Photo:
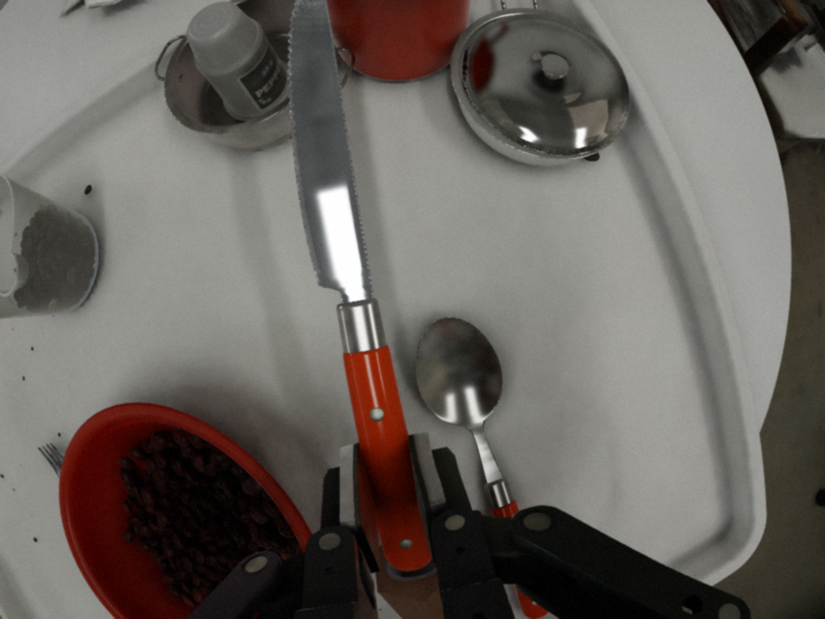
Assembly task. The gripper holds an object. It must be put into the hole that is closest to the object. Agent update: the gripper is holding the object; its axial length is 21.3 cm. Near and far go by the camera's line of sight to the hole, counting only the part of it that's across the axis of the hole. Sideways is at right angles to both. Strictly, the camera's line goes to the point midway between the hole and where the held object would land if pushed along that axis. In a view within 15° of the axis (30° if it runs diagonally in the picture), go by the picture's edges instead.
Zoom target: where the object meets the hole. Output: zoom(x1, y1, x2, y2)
zoom(230, 349, 500, 619)
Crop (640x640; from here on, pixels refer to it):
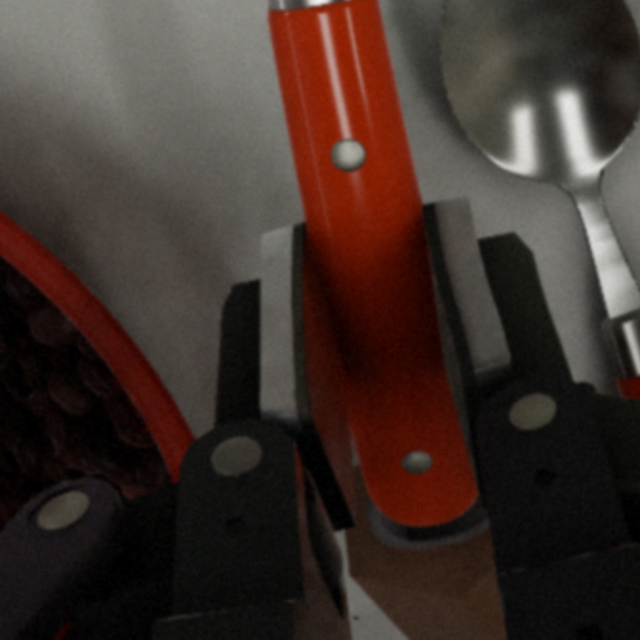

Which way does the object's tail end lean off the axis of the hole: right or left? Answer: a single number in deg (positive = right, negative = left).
14.2

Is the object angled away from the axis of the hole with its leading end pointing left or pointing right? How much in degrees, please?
14.2° left

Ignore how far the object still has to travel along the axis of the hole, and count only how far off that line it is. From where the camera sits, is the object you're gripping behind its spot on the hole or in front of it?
In front

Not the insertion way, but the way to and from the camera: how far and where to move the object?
10.2 mm farther from the camera

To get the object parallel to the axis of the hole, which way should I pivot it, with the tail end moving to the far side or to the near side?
Near side

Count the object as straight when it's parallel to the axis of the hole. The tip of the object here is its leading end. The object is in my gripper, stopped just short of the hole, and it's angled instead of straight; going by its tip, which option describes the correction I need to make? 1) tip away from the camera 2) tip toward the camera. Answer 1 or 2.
1
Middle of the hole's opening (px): (441, 498)
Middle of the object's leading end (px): (433, 515)
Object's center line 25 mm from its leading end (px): (404, 396)
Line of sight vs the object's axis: 47.7°
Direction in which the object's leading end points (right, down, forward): [0.17, 0.98, 0.14]
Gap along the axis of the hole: 11.6 mm
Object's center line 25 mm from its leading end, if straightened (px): (379, 434)
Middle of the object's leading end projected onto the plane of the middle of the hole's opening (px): (454, 546)
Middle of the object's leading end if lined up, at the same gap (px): (420, 465)
